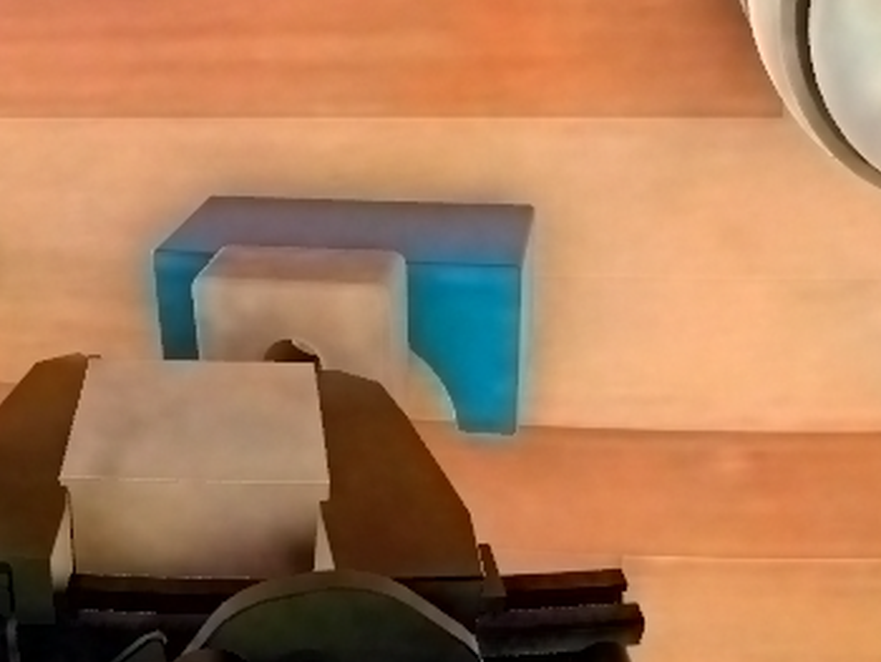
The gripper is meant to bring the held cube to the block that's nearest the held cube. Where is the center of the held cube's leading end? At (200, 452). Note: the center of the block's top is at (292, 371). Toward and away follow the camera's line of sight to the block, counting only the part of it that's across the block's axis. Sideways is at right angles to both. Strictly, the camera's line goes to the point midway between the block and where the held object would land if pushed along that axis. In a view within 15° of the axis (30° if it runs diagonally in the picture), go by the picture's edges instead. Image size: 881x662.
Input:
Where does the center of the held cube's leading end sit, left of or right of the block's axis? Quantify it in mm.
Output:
4.9 mm left
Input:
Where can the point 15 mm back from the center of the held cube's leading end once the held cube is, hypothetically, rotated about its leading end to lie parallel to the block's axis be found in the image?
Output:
(160, 512)
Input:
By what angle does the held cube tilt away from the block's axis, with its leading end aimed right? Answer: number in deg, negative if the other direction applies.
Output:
-16
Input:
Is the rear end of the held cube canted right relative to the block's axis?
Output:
Yes
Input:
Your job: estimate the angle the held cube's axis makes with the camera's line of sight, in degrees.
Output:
32
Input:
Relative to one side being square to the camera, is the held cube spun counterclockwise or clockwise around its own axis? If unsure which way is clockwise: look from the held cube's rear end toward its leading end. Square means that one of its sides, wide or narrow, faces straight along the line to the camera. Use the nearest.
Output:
Counterclockwise
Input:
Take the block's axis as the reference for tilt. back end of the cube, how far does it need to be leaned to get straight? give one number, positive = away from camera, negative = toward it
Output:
+9°
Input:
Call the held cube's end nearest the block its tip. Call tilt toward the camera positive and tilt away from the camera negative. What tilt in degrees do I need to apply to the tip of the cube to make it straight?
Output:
+9°
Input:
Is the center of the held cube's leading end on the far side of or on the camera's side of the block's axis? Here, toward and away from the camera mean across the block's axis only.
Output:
Far side
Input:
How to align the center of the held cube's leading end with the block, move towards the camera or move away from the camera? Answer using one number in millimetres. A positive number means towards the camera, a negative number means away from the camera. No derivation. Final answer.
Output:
6.4
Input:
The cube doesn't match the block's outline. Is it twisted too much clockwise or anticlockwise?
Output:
clockwise
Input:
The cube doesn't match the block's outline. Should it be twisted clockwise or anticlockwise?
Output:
anticlockwise
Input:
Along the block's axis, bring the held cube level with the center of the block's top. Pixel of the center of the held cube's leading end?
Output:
(245, 384)
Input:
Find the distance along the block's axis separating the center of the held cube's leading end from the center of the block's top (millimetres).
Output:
20.0
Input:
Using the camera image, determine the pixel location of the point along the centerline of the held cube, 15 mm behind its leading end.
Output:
(197, 515)
